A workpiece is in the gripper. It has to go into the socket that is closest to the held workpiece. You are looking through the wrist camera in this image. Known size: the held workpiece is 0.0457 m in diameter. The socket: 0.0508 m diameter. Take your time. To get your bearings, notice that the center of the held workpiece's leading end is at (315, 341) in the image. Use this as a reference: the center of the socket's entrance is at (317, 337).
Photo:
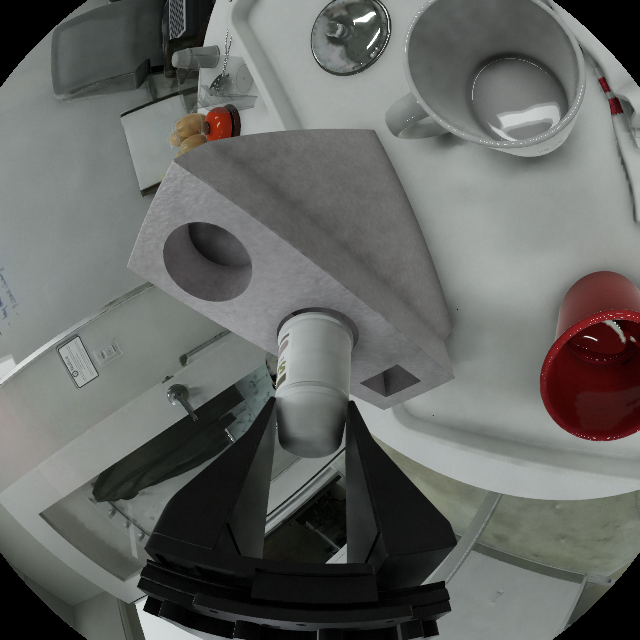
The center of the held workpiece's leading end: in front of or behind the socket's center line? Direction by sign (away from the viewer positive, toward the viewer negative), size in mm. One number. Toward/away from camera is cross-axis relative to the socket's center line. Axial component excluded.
0
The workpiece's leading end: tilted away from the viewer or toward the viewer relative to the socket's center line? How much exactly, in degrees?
7.2 deg away
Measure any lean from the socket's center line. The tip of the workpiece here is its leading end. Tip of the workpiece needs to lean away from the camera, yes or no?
No
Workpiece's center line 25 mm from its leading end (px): (314, 372)
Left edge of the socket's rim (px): (276, 335)
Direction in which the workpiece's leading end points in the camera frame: [0.02, -0.63, 0.78]
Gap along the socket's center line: 3 mm
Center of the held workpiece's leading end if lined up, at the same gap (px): (317, 341)
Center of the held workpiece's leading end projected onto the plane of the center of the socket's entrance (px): (315, 337)
